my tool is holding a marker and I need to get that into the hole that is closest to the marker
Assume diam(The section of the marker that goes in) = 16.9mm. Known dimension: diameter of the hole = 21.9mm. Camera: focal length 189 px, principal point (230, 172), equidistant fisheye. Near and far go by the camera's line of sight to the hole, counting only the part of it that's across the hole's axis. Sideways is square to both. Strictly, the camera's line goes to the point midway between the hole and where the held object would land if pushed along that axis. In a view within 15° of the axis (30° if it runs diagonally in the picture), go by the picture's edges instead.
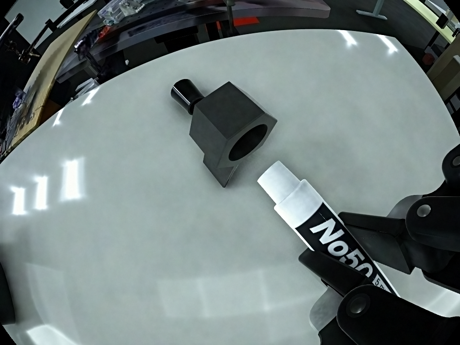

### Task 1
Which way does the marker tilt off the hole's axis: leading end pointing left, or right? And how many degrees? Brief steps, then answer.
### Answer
Leading end at (268, 171)
50 mm back along its center line: (346, 258)
If it were straight, that would be at (344, 263)
The difference has a component of 3.8 px right
At about 2.45 px/mm, that's 3.8 / 2.45 = 1.6 mm
Its tail end leans asin(1.6 / 50) = 2° that way, so its leading end points left
Answer: 2 degrees left
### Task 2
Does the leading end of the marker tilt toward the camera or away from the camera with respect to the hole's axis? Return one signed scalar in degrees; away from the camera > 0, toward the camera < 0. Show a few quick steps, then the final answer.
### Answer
If it were straight, the marker would be seen about 81° from end-on
It's seen about 84° from end-on
Its tail end leans 84 - 81 = 3° away from the camera, so its leading end points toward the camera
Answer: -3
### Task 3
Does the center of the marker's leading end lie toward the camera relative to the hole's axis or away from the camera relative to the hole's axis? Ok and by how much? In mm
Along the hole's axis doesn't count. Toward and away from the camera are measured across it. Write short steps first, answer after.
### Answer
Leading end at (268, 171), hole at (248, 143)
Gap along the axis ≈ 14.9 mm
Pushed straight in, it lands at (244, 144)
Its miss has a component of 1.7 px toward the camera
Scale that way ≈ 0.8 px/mm
Offset = 1.7 / 0.8 = 2.1 mm
Answer: 2.1 mm toward
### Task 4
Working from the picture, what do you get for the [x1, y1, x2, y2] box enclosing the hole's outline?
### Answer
[228, 124, 267, 161]
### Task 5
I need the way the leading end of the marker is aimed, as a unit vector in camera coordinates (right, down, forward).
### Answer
[-0.65, -0.72, 0.24]
